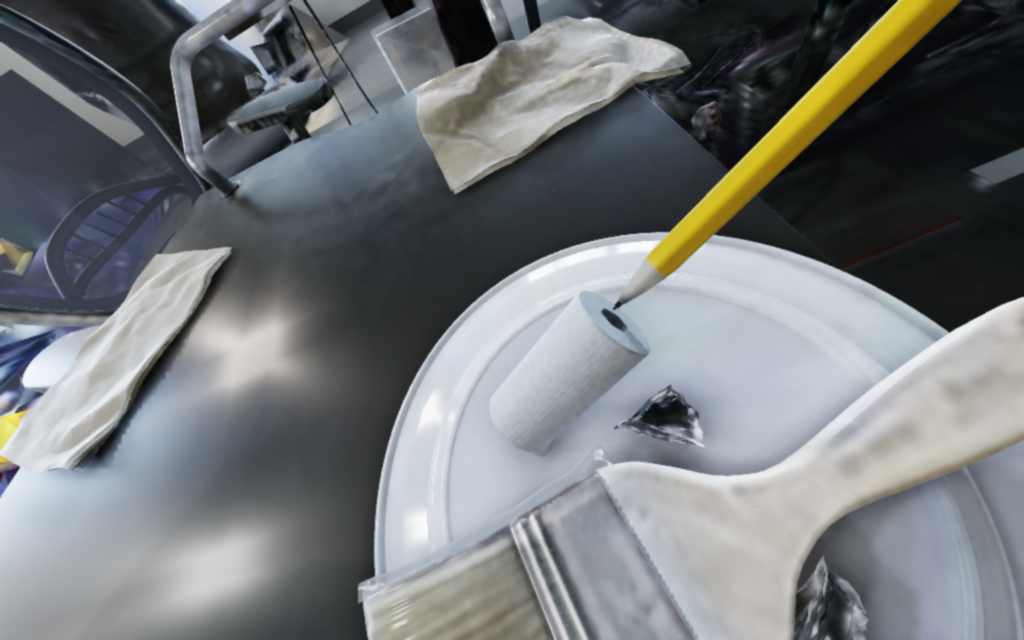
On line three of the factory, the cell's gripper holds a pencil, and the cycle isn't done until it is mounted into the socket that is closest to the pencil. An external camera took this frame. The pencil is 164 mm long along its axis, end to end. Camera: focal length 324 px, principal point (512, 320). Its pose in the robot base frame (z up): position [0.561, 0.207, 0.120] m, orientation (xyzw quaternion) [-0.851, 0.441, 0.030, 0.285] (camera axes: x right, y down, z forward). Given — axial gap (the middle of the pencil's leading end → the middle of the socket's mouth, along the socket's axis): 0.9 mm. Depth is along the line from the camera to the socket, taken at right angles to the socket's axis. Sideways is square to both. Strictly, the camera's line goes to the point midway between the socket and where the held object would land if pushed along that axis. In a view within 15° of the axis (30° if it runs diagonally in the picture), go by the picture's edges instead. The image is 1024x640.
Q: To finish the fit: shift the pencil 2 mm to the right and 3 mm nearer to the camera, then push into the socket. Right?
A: No. Swing the pencil's rear end 2° to the left and 5° nearer to the camera, pivoting on its leading end. Then make that move, and slide it straight in.

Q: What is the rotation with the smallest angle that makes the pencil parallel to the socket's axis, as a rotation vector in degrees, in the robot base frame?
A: [-2, -5, 0]

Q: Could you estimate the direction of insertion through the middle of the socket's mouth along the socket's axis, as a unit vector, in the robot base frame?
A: [-0.76, 0.31, -0.56]

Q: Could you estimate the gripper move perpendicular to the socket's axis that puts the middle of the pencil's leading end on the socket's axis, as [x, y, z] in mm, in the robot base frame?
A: [-2.2, -2.5, 1.6]

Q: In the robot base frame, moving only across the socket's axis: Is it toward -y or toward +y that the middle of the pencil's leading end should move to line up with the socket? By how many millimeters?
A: 2 mm -y

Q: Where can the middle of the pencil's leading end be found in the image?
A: (613, 309)

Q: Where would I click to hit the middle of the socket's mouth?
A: (614, 320)

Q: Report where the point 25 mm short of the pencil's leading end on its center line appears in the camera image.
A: (697, 227)

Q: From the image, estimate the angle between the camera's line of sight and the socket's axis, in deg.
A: 73

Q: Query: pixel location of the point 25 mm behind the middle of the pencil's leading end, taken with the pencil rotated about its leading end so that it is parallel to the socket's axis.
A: (693, 224)

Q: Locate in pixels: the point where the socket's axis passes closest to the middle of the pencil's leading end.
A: (617, 317)

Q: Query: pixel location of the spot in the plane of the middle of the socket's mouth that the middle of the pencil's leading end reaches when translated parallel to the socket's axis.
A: (611, 311)
